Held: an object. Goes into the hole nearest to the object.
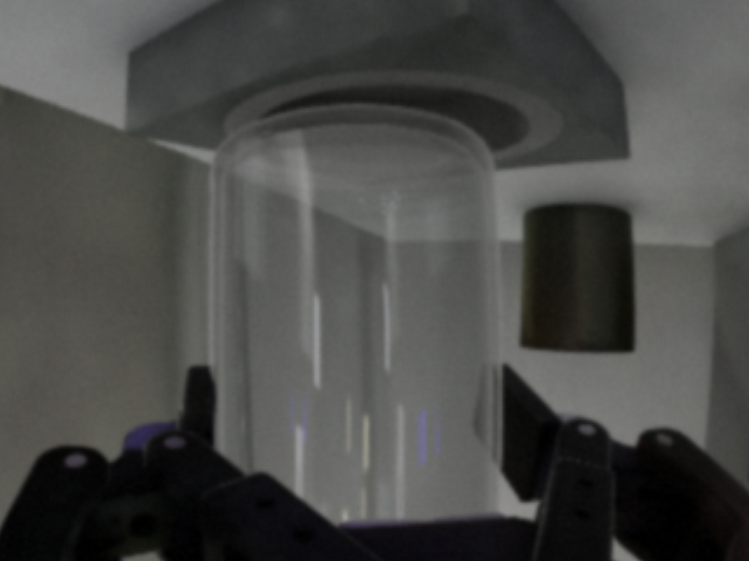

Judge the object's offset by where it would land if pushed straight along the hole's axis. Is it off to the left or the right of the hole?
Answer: left

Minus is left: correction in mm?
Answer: 11.5 mm

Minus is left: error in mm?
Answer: -11.5 mm

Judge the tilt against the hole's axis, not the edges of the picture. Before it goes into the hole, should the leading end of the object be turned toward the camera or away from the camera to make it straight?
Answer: toward
